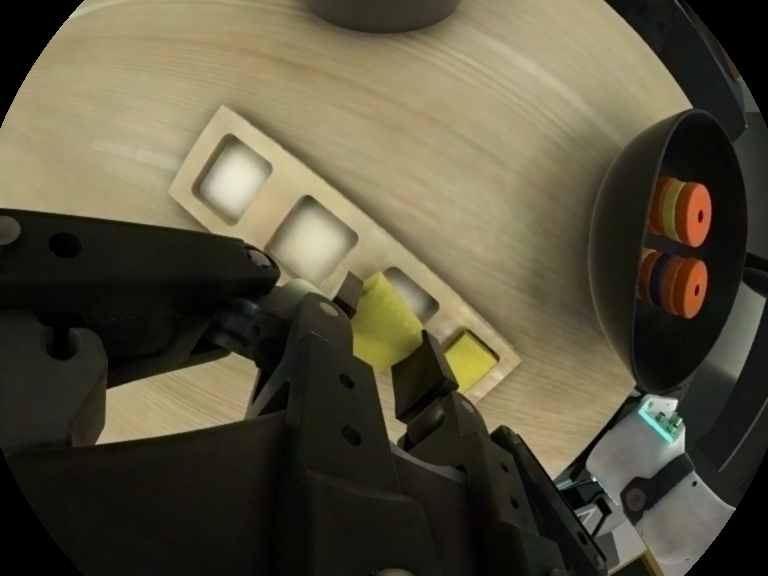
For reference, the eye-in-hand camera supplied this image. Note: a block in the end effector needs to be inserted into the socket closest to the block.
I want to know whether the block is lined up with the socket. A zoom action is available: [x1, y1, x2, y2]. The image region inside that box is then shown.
[220, 180, 470, 430]
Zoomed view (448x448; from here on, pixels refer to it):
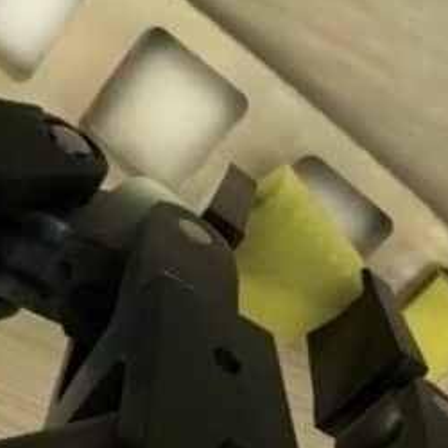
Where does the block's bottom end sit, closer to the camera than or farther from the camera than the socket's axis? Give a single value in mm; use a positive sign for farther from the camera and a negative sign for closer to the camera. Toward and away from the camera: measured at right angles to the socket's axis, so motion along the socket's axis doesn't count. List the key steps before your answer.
Leading end at [274, 246], socket at [310, 237]
Gap along the axis ≈ 17.1 mm
Pushed straight in, it lands at [274, 220]
Its miss has a component of 20.2 px closer to the camera
Scale that way ≈ 3.43 px/mm
Offset = 20.2 / 3.43 = 5.9 mm
=> -5.9
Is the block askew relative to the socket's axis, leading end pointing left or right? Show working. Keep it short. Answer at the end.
Leading end at [274, 246]
10 mm back along its center line: [271, 267]
If it were straight, that would be at [275, 265]
The difference has a component of 4.7 px left
At about 4.55 px/mm, that's 4.7 / 4.55 = 1.0 mm
Its back end leans asin(1.0 / 10) = 6° that way, so its leading end points right
=> Right
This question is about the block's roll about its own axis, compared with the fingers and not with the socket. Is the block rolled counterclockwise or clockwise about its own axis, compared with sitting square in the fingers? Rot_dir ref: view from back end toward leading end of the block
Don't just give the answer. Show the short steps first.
Across its leading end, its midline runs from [234, 197] to [313, 291]
Square in the fingers, that would run from [223, 207] to [324, 282]
So it's rolled about 14° clockwise
=> Clockwise
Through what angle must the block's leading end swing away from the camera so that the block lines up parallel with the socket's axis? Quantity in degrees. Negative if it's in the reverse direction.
2
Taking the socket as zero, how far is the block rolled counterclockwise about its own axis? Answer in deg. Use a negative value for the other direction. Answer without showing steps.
-12
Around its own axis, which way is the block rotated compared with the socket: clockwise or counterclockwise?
Clockwise
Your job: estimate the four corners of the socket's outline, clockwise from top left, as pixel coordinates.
[308, 148], [399, 225], [312, 314], [220, 247]
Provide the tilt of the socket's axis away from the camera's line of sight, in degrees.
23°
